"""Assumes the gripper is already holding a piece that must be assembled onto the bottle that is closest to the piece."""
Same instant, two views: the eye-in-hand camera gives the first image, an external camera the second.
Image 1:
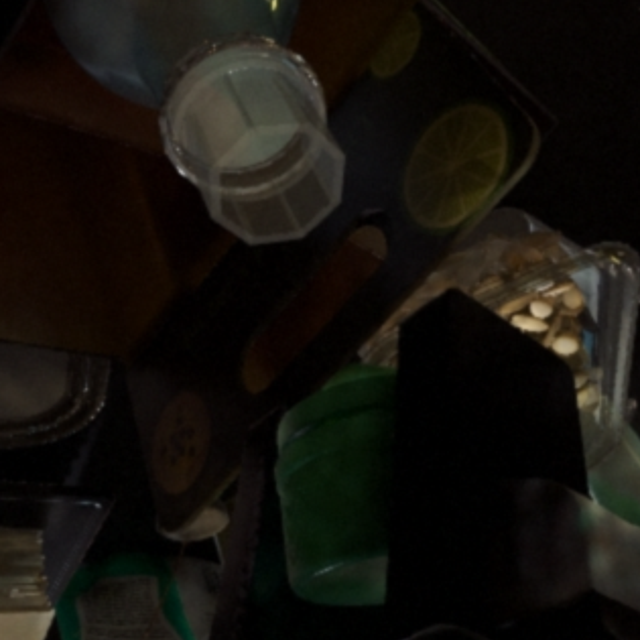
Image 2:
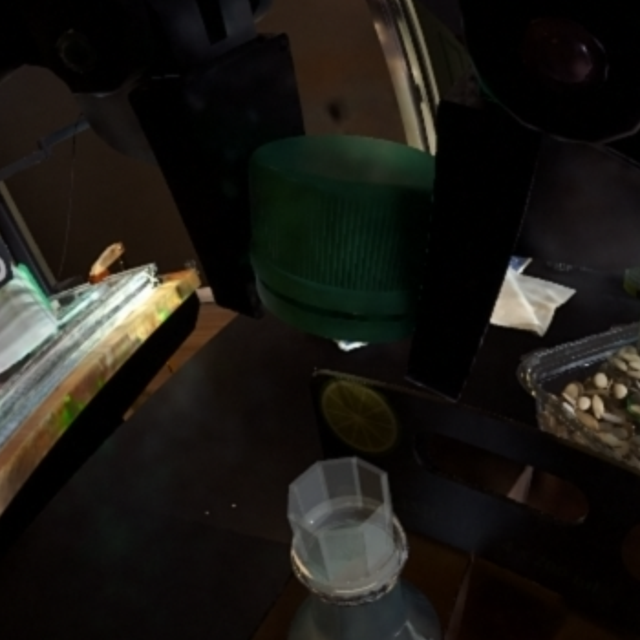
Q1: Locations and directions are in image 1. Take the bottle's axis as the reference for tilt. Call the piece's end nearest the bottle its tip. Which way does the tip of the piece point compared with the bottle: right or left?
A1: Right
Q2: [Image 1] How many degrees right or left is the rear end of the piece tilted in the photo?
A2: 16° left.
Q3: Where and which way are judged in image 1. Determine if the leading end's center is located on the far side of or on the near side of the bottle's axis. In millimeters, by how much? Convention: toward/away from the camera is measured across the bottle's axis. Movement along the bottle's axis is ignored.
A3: Far side, 7.8 mm
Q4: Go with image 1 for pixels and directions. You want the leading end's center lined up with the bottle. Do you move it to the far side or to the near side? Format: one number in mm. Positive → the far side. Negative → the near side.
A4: -7.8
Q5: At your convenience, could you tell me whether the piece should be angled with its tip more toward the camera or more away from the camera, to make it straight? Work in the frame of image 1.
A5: Away
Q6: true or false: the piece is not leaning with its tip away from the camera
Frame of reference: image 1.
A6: true
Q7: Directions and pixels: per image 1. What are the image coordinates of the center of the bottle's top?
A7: (278, 186)
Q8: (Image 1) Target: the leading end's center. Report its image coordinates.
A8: (380, 422)
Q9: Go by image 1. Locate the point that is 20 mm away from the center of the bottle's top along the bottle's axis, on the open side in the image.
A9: (323, 275)
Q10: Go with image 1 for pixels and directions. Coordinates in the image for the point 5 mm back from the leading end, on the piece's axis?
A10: (386, 460)
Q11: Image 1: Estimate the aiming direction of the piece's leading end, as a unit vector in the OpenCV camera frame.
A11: [-0.15, -0.87, 0.47]
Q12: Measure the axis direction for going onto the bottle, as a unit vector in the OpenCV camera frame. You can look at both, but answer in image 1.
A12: [-0.38, -0.70, 0.60]
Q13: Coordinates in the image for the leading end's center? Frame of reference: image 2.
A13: (349, 287)
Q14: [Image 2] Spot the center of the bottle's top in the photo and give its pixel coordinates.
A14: (338, 494)
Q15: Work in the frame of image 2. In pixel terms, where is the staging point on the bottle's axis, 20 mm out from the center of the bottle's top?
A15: (320, 409)
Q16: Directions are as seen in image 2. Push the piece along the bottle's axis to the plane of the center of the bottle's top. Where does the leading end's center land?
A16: (378, 483)
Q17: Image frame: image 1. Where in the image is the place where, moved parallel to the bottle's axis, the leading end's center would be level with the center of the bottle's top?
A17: (286, 230)
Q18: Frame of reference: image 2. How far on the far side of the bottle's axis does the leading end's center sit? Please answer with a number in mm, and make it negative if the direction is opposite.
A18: +1.2
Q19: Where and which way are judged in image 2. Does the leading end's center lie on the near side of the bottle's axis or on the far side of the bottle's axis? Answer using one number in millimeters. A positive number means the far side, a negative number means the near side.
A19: +1.2
